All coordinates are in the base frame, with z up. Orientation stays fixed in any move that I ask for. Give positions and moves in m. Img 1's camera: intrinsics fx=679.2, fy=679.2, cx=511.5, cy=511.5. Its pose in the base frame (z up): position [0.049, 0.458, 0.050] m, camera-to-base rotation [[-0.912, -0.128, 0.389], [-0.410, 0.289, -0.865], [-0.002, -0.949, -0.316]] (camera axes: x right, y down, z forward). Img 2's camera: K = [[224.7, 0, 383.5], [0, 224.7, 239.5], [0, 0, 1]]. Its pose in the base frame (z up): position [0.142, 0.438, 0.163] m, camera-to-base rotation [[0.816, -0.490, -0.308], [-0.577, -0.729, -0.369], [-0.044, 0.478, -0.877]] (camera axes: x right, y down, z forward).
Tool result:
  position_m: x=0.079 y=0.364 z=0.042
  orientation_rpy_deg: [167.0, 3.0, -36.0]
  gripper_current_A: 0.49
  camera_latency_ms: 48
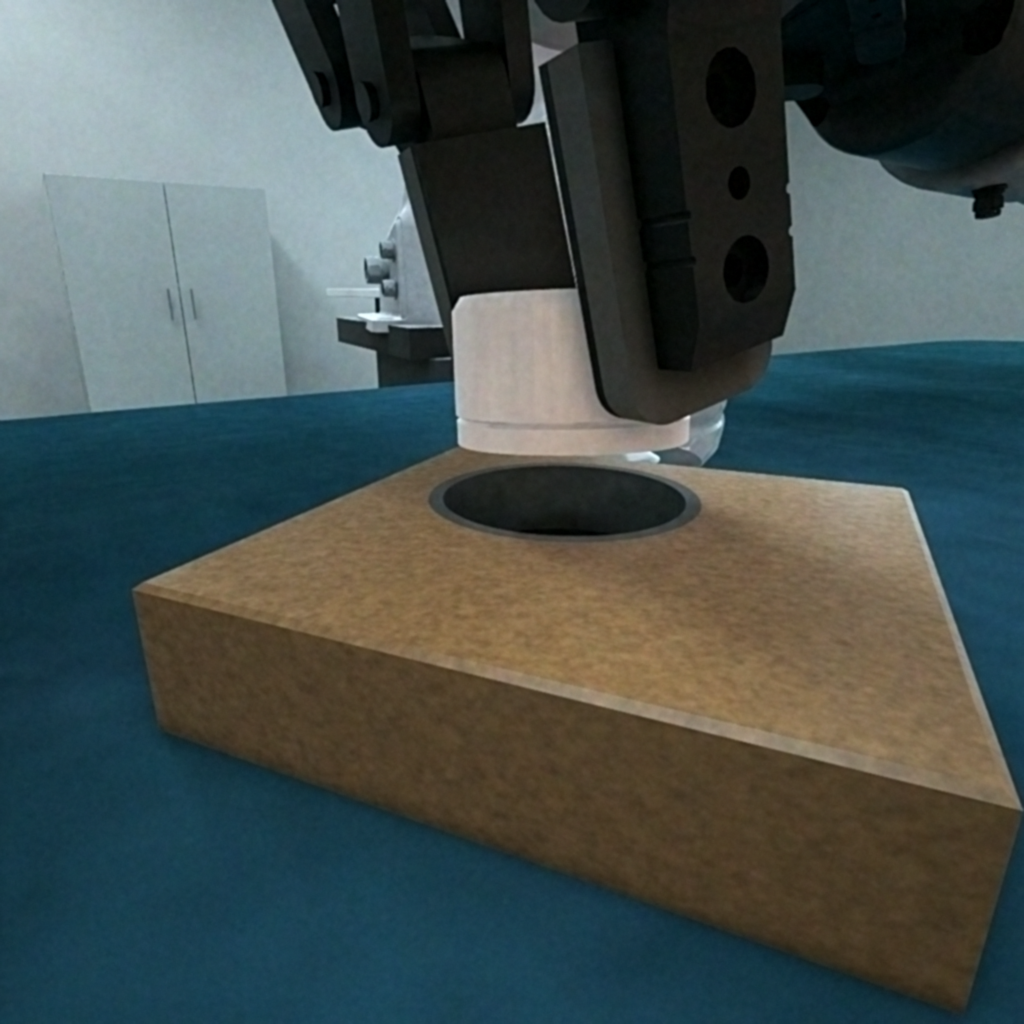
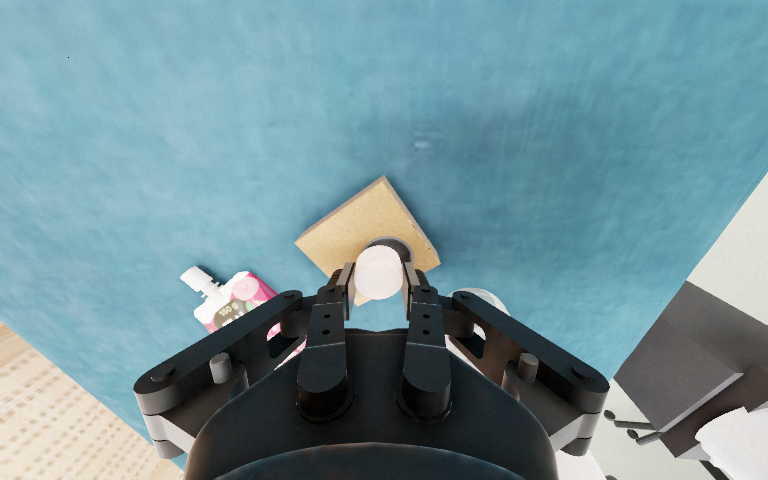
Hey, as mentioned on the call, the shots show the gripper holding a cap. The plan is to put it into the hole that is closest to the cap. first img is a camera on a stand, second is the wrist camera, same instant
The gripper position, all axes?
x=0.079 y=0.364 z=0.042
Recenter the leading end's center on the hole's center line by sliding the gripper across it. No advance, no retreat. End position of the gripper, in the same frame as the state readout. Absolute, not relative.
x=0.082 y=0.358 z=0.042
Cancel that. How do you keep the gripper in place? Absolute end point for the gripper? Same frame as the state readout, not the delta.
x=0.079 y=0.364 z=0.042
